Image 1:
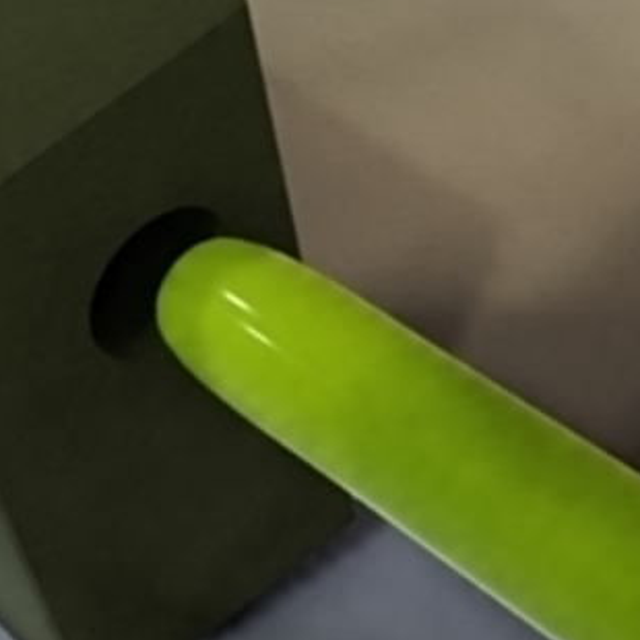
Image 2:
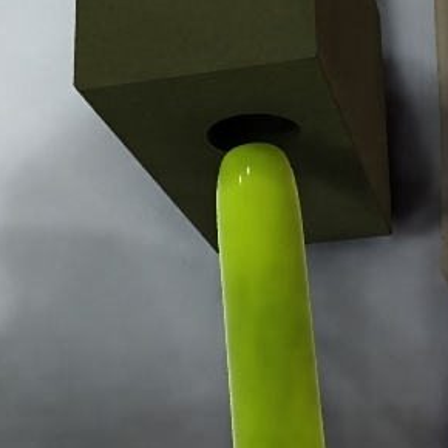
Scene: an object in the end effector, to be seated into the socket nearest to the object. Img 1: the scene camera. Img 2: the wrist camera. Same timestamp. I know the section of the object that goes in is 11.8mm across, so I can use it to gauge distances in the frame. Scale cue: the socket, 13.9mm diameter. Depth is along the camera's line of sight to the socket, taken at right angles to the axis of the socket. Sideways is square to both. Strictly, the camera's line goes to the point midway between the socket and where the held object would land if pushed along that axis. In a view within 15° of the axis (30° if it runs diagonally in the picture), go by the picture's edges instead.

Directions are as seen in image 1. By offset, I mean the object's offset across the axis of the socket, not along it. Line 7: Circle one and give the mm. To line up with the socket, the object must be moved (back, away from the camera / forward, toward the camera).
Back, away from the camera, 2.5 mm
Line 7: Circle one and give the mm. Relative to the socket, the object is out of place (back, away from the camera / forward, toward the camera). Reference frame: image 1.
Forward, toward the camera, 2.5 mm
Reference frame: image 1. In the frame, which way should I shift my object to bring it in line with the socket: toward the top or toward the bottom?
bottom
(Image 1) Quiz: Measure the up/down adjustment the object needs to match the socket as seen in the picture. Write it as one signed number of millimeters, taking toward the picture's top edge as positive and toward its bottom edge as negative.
-1.5 mm
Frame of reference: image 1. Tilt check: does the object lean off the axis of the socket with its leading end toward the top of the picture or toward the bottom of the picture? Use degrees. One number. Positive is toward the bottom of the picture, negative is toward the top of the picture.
3.4
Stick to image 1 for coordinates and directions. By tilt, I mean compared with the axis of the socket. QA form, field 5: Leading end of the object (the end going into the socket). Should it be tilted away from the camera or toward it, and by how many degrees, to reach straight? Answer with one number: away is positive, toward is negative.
1.8°
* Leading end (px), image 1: (191, 283)
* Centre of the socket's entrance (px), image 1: (160, 284)
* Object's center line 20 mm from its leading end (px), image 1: (388, 416)
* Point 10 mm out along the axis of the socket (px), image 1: (244, 350)
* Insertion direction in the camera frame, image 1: [-0.51, -0.54, 0.67]
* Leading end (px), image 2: (253, 152)
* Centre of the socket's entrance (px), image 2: (254, 135)
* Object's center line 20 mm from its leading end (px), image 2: (265, 286)
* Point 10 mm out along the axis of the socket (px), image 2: (256, 199)
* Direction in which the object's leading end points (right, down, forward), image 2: [-0.09, -0.95, 0.31]
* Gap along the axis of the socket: 4.1 mm
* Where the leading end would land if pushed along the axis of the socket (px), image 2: (252, 126)
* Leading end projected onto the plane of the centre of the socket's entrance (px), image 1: (158, 257)
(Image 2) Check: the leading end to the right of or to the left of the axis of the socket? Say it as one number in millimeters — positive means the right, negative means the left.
-0.3
